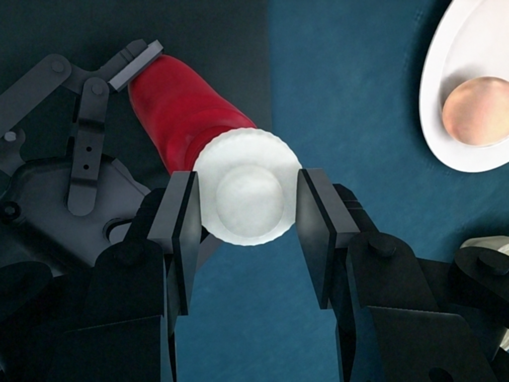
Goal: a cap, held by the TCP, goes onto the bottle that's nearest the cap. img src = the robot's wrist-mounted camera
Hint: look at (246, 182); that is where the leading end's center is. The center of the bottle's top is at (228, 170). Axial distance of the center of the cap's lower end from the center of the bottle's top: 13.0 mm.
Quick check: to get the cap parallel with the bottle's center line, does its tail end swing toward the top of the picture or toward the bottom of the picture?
down
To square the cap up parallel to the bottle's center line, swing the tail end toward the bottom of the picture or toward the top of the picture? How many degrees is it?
down, 8°
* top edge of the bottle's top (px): (226, 131)
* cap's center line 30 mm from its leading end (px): (251, 209)
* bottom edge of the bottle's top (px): (229, 206)
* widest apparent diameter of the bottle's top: 79 px
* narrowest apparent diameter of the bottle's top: 71 px
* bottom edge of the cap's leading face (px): (247, 233)
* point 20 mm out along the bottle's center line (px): (243, 190)
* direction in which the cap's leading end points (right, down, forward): [-0.06, -0.26, 0.96]
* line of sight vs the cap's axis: 14°
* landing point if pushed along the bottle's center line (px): (236, 170)
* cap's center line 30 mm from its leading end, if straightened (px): (279, 221)
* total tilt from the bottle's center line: 18°
